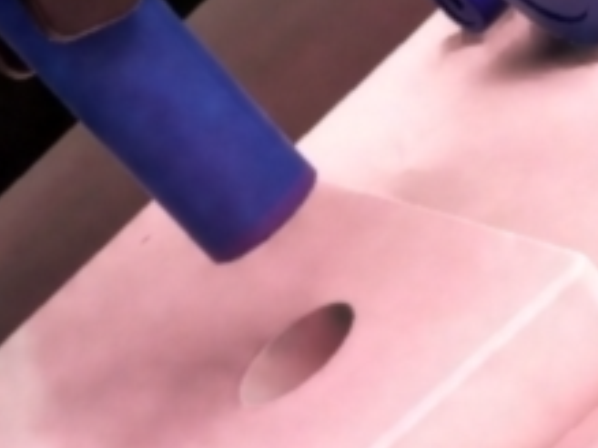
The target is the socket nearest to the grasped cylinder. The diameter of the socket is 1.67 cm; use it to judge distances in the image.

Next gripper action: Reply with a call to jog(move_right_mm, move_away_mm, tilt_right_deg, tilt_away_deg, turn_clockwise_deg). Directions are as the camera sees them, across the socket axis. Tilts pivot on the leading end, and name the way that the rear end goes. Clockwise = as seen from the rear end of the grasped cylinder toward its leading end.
jog(-8.0, -3.0, 1, -2, 0)
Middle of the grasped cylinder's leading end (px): (266, 219)
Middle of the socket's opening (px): (295, 352)
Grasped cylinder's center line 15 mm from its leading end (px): (181, 127)
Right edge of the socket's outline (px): (349, 305)
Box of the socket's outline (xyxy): [240, 302, 353, 403]
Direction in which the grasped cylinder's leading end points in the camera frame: [0.70, 0.69, 0.20]
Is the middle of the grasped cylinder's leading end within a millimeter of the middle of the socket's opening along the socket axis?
No
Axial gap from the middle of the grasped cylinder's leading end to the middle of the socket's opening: 14 mm
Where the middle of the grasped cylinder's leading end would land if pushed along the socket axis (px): (339, 301)
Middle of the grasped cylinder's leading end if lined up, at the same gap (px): (219, 270)
